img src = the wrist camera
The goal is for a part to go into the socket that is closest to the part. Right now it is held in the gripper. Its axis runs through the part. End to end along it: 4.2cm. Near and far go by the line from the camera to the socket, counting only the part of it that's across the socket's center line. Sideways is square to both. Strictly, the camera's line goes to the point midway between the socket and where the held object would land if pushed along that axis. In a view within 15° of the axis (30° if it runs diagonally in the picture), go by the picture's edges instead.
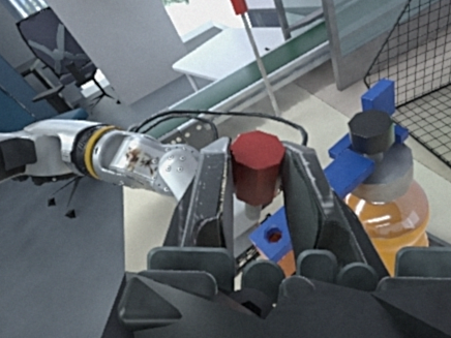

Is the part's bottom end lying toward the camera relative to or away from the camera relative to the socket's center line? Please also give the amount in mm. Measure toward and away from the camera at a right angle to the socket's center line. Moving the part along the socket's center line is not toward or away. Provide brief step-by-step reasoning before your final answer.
Lower end at (252, 217), socket at (273, 233)
Gap along the axis ≈ 24.4 mm
Pushed straight in, it lands at (268, 244)
Its miss has a component of 6.8 px toward the camera
Scale that way ≈ 1.81 px/mm
Offset = 6.8 / 1.81 = 3.8 mm
Answer: Toward, 3.8 mm

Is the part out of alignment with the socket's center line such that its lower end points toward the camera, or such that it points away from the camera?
Away
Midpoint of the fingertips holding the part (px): (255, 146)
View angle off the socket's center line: 34°
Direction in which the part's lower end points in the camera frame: [0.00, 0.71, 0.70]
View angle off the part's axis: 31°
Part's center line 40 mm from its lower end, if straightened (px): (213, 153)
